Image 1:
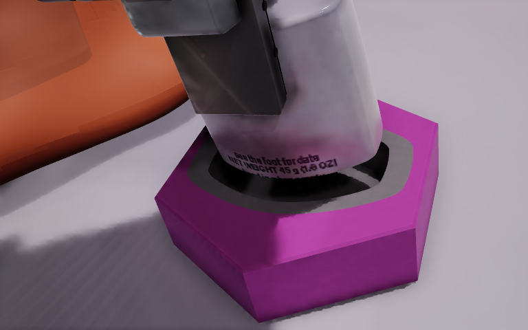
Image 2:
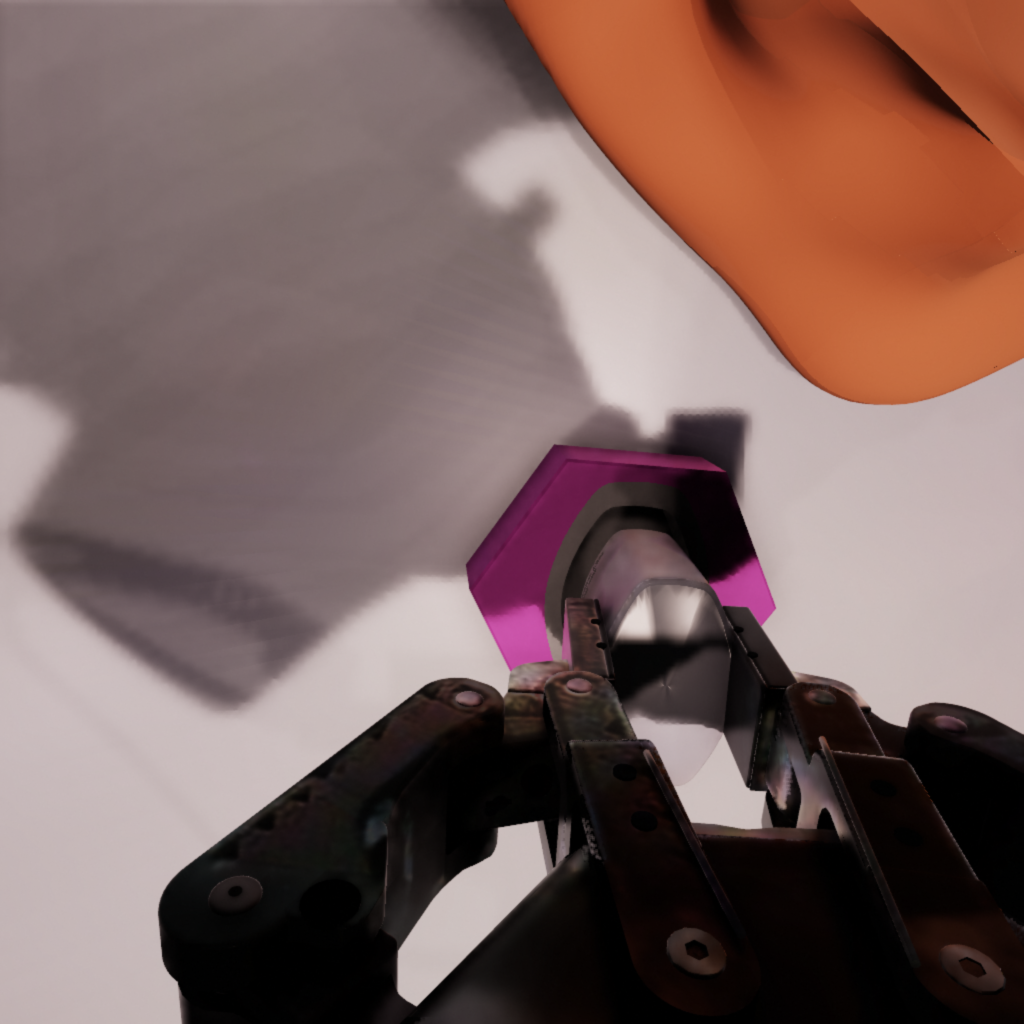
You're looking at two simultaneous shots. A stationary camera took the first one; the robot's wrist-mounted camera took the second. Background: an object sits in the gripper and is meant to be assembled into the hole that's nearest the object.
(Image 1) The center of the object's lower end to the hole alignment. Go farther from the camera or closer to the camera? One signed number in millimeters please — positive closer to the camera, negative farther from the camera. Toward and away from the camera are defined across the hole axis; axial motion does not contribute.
0
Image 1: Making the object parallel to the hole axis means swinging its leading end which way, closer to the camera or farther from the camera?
Closer
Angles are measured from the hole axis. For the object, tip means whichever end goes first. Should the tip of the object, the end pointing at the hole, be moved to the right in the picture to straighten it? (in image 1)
No
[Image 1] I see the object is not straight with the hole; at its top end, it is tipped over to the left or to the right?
It is tipped to the left.
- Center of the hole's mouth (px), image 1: (296, 159)
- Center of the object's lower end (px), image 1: (299, 140)
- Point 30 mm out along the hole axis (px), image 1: (277, 68)
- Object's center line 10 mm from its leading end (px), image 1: (289, 113)
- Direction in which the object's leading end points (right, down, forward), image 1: [0.31, 0.68, 0.66]
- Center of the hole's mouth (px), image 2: (627, 599)
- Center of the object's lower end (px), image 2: (634, 616)
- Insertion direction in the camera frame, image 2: [-0.10, -0.27, 0.96]
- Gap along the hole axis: 7 mm
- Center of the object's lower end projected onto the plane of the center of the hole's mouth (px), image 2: (628, 606)
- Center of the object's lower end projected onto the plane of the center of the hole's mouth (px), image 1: (303, 158)
